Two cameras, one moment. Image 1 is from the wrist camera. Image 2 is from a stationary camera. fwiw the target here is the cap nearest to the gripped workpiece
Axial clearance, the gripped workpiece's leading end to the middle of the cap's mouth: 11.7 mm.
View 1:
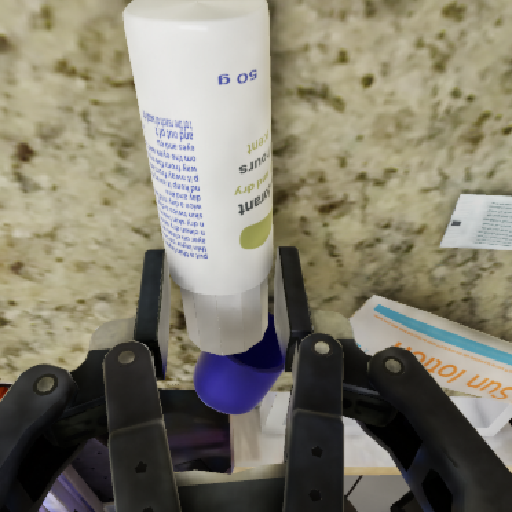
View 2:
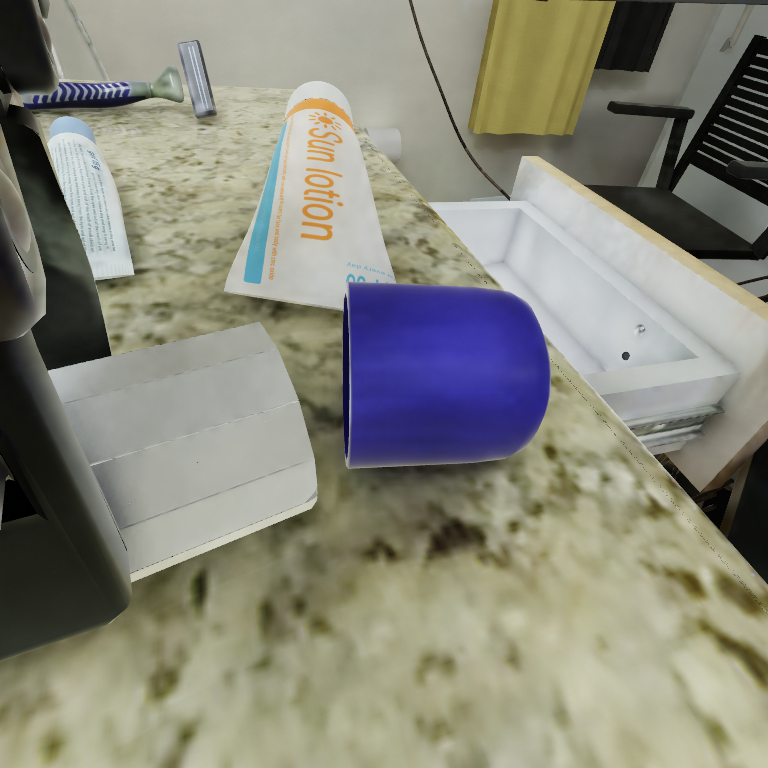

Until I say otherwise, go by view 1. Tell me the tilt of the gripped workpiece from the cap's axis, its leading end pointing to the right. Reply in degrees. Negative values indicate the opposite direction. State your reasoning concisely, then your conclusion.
Leading end at (227, 322)
50 mm back along its center line: (217, 222)
If it were straight, that would be at (277, 229)
The difference has a component of 54.4 px to the left
At about 2.94 px/mm, that's 54.4 / 2.94 = 18.5 mm
Its rear end leans asin(18.5 / 50) = 22° that way, so its leading end points to the right
Answer: 22
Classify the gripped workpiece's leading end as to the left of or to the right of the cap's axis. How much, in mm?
12.6 mm left
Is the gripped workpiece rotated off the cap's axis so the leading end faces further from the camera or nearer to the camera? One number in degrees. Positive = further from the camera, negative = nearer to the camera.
10
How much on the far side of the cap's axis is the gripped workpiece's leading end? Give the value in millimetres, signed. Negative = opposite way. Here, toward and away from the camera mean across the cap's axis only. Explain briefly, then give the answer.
View 1: leading end at (227, 322), cap at (254, 336)
View 2: leading end at (280, 415), cap at (346, 376)
Let g be the gap along the axis, d the offset away from view 1's camera, and s the offset to the right in view 1
s ≈ -12.6 mm
In view 1 it looks -1.2 mm out along the axis: 0.72 g + 0.7 d + 0.03 s = -1.2
In view 2 it looks 11.0 mm out along the axis: 1.0 g + 0.04 d + 0.02 s = 11.0
Solving: g = 11.8 mm, d = -13.3 mm
Answer: -13.3
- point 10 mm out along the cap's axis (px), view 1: (263, 321)
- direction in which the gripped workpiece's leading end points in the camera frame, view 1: [0.00, 0.78, 0.62]
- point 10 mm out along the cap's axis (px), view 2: (297, 376)
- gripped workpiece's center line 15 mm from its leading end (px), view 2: (188, 444)
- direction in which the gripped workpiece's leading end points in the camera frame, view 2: [0.87, -0.28, 0.40]
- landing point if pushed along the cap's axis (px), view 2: (350, 414)
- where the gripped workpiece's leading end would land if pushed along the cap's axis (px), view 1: (217, 340)
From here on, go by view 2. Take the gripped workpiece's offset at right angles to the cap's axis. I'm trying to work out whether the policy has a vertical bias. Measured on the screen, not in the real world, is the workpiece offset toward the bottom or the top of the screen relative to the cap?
Bottom
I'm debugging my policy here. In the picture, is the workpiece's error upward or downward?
Downward
